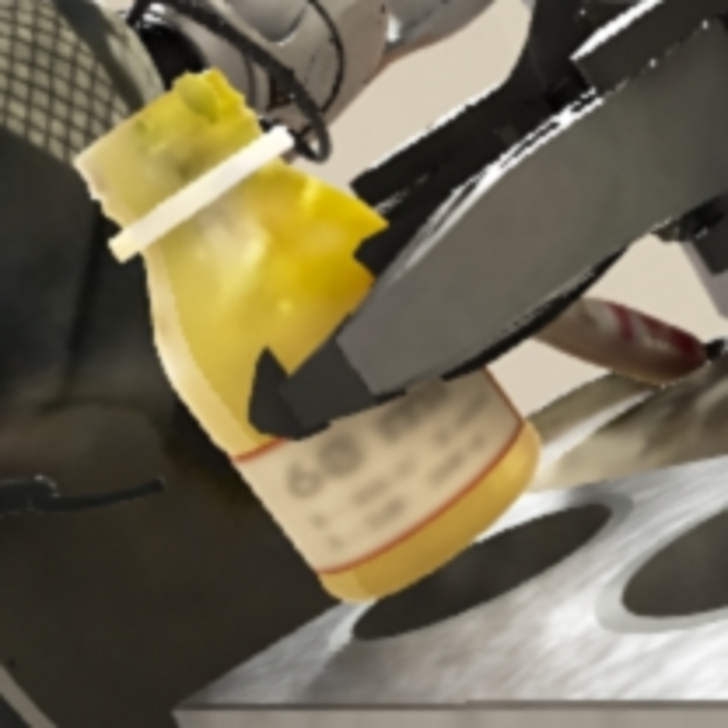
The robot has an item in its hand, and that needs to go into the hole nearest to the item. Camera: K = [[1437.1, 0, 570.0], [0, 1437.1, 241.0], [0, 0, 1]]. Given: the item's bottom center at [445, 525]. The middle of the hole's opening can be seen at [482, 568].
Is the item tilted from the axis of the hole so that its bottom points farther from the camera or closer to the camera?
farther
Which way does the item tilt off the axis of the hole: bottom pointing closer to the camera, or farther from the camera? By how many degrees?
6 degrees farther
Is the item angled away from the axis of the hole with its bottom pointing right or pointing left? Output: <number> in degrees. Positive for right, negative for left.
11
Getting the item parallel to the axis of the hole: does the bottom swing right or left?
left
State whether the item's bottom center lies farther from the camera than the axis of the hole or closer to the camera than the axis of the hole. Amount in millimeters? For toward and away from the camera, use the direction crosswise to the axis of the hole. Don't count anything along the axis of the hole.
Unclear from this view: somewhere between 5.0 mm closer and 7.0 mm farther. I'd look again from closer, or from another side.
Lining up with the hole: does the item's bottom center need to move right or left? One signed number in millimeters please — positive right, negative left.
2.6
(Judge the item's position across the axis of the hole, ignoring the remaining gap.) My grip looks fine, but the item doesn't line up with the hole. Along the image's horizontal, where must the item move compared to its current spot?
To the right of it.
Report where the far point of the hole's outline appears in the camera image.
[470, 544]
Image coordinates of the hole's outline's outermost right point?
[609, 507]
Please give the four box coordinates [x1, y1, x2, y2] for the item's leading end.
[344, 449, 546, 608]
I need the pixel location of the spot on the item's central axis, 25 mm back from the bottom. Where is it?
[355, 402]
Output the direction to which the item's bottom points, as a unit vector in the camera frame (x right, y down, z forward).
[0.56, 0.81, 0.16]
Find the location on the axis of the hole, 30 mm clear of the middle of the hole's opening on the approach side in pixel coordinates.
[407, 401]
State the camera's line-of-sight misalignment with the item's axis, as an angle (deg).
74
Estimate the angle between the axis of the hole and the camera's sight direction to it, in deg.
78
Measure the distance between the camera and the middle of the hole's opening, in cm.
24.1 cm
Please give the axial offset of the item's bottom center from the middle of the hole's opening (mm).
9.2
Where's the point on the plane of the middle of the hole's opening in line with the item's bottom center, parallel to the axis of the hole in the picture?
[468, 577]
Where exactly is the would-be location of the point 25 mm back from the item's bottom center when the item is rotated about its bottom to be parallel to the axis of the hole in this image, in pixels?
[382, 385]
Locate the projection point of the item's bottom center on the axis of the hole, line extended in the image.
[459, 517]
